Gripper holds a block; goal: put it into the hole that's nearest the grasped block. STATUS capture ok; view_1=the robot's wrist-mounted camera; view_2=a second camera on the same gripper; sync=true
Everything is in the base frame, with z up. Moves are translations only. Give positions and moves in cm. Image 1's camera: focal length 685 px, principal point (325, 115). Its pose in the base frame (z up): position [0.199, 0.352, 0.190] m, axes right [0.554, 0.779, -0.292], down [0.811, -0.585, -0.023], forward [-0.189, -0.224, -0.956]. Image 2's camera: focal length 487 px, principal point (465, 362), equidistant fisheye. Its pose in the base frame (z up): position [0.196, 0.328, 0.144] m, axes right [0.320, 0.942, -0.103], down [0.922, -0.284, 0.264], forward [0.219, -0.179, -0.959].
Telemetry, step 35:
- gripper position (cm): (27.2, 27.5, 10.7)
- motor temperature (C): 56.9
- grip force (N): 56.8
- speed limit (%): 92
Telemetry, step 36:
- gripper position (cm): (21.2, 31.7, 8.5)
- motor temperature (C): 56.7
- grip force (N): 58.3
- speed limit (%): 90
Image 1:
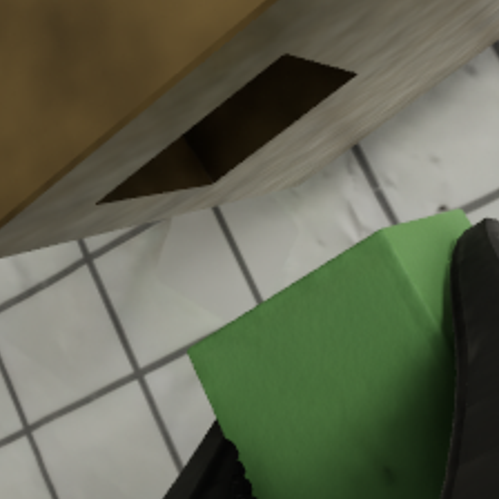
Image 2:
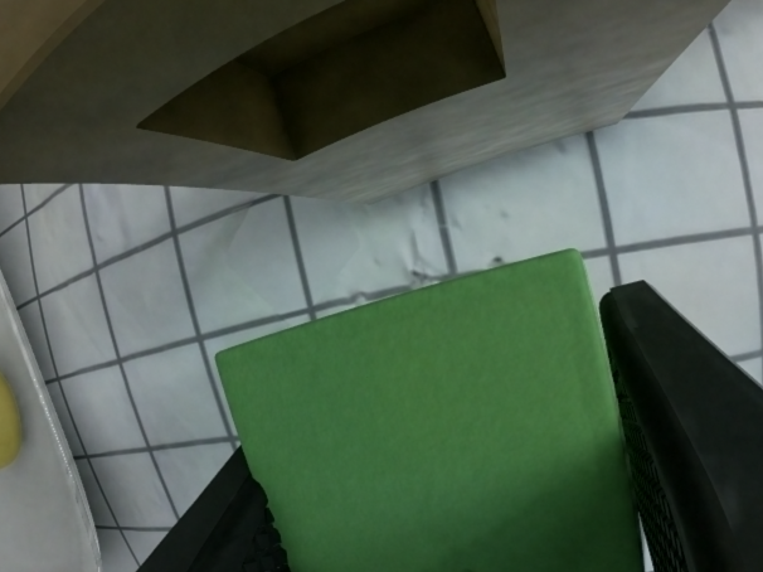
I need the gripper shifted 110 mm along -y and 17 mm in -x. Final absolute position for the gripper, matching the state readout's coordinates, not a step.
(19.5, 20.7, 8.5)
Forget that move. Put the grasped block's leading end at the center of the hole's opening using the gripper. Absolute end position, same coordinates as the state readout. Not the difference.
(18.6, 31.7, 8.5)
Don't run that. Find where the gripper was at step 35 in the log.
(27.2, 27.5, 10.7)
